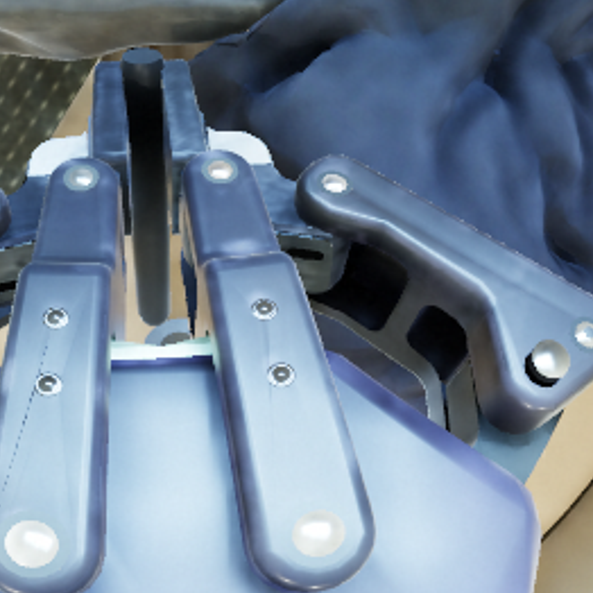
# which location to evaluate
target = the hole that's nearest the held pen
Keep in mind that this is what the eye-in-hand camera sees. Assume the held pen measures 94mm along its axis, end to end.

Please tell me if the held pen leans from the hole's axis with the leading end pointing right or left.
left

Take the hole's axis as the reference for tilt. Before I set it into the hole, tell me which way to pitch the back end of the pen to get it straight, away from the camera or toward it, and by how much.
Away from the camera by 3°

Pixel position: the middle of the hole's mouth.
(177,344)

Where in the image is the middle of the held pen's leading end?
(154,316)

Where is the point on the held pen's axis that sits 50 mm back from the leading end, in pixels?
(149,204)

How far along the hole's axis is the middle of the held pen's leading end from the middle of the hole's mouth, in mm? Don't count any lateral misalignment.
18.3 mm

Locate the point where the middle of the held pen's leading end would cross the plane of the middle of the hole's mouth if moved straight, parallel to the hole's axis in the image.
(163,346)

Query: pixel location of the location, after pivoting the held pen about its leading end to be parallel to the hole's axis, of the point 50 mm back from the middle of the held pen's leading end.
(123,204)
